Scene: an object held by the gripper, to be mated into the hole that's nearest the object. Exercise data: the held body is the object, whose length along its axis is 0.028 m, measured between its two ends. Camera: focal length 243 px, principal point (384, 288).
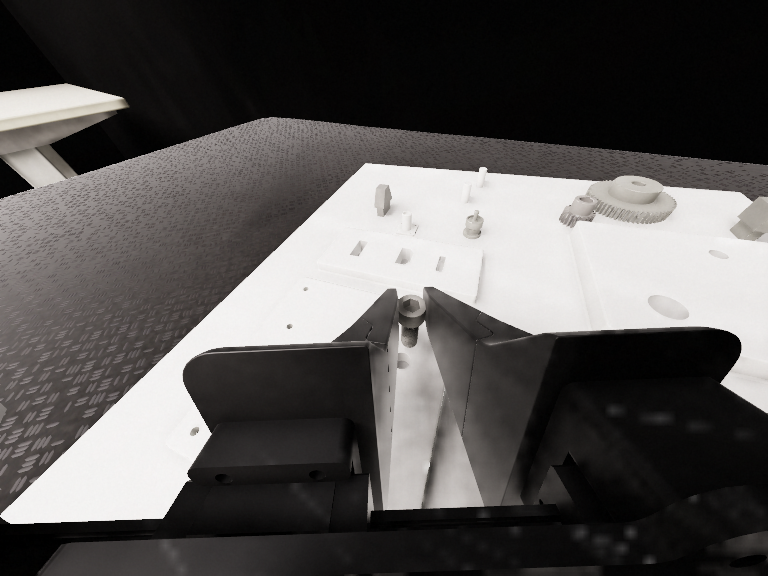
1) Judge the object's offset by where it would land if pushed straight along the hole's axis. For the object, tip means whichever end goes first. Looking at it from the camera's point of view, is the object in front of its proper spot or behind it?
behind
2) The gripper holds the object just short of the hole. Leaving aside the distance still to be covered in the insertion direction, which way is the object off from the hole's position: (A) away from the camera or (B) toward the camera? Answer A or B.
A
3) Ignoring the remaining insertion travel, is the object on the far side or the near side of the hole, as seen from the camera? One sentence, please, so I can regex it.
It is on the far side.
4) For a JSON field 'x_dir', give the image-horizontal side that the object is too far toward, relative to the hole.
right
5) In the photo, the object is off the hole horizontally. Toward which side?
The right side
